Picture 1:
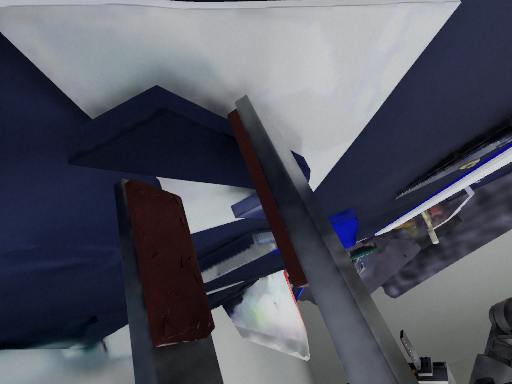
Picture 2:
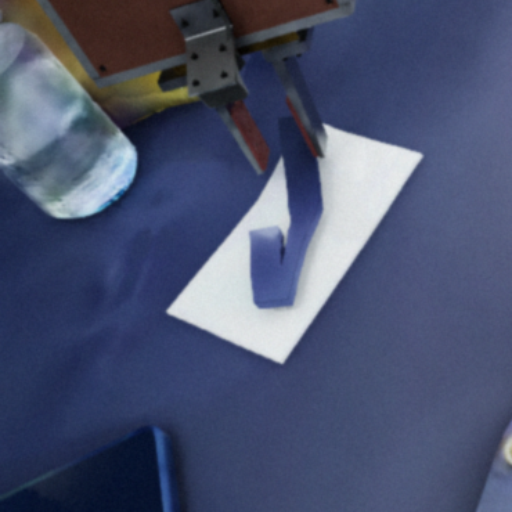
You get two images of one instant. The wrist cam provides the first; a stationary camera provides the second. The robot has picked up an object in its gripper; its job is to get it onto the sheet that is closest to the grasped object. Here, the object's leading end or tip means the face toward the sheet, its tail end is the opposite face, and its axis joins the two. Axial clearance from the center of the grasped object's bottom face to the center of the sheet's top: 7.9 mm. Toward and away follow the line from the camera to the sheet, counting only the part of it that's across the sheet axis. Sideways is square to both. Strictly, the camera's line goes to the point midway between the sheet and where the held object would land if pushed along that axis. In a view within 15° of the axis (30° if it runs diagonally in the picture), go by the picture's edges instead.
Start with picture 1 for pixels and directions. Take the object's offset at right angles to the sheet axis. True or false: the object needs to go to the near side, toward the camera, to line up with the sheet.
False
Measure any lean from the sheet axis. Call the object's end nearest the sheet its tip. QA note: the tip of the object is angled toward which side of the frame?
Left
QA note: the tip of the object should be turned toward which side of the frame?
Right
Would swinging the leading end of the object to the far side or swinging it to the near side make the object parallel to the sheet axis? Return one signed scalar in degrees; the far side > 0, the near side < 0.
1
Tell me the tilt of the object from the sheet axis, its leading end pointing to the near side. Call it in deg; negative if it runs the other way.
1
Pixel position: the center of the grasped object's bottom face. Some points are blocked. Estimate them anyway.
[256, 176]
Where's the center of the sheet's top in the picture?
[254, 167]
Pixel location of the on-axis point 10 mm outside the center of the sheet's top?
[261, 186]
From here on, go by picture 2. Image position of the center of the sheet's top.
[294, 226]
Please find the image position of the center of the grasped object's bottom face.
[292, 207]
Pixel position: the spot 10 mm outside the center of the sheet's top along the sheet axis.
[286, 215]
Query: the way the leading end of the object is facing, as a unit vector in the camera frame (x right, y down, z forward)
[0.28, 0.53, 0.80]
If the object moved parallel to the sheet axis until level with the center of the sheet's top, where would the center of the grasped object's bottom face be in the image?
[298, 216]
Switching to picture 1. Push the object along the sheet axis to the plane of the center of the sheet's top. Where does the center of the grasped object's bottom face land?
[250, 160]
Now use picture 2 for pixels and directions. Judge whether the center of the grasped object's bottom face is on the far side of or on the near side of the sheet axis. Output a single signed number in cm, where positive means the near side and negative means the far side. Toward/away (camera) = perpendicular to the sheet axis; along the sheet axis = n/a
-0.60
